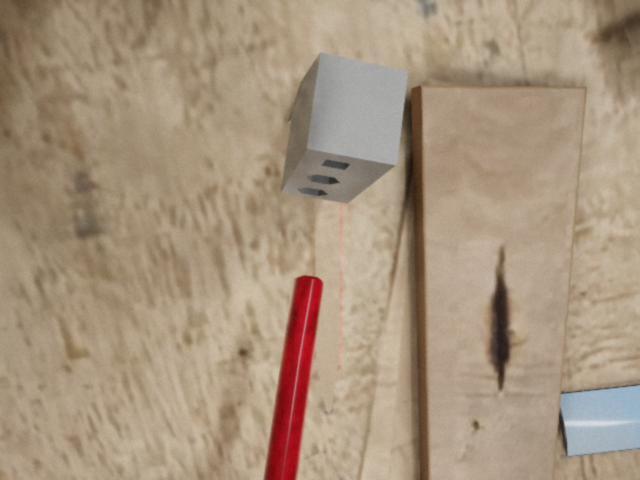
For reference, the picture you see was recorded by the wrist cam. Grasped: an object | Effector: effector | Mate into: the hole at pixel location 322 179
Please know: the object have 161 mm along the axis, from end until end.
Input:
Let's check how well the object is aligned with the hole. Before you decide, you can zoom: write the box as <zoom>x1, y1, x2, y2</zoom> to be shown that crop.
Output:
<zoom>180, 150, 480, 450</zoom>
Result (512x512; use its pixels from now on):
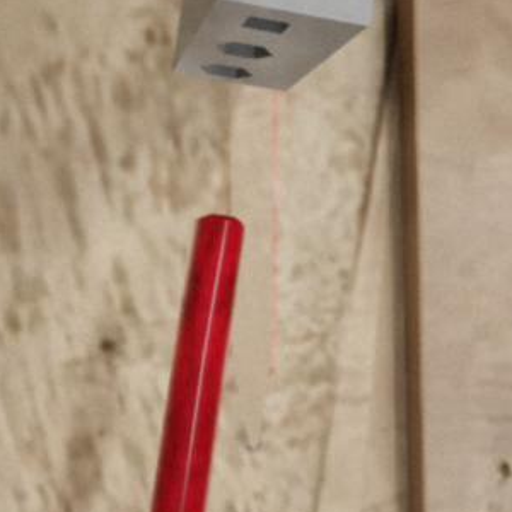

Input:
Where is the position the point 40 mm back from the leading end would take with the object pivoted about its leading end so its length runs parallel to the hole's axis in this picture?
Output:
(189, 441)

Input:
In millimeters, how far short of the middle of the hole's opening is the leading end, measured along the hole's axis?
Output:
34.2 mm

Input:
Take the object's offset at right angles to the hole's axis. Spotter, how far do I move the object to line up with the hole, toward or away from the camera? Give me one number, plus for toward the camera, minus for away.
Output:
-9.5 mm

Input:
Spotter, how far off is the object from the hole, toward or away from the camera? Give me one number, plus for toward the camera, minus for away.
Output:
+9.5 mm

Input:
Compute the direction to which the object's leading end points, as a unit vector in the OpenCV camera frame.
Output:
[0.14, -0.96, 0.24]

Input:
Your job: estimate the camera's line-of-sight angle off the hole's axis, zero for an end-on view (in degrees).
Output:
76°

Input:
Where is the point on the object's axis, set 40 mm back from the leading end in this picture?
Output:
(187, 443)

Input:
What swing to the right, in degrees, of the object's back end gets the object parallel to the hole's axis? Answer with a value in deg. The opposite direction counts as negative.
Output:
1

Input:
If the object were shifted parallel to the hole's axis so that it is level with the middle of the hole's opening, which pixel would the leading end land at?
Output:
(245, 38)

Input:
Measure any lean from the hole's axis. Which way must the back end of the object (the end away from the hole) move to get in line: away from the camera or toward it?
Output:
Away from the camera

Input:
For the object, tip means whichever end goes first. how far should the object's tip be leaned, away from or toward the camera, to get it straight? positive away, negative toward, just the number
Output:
-6°

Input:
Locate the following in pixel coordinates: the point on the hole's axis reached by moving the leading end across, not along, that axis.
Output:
(220, 222)

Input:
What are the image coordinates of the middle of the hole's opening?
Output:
(243, 50)
